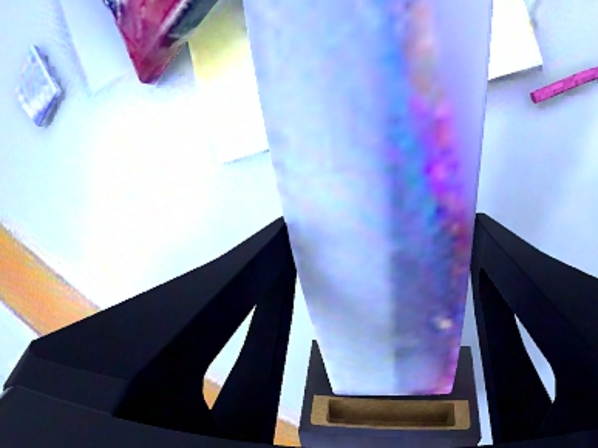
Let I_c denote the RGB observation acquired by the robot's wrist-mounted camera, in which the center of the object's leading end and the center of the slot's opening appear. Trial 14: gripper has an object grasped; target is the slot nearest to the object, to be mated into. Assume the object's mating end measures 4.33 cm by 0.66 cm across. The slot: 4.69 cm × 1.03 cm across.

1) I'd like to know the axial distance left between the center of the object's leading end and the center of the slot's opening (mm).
8.3
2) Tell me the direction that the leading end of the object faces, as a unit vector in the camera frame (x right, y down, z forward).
[0.05, 0.88, 0.48]
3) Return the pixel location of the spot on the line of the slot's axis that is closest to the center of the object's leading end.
(393, 404)
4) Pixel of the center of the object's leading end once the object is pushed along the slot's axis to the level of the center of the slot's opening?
(390, 398)
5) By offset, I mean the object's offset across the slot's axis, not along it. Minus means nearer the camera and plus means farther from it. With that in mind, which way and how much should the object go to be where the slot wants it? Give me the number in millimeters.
-6.7 mm
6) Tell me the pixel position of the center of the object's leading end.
(392, 388)
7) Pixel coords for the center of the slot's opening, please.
(391, 414)
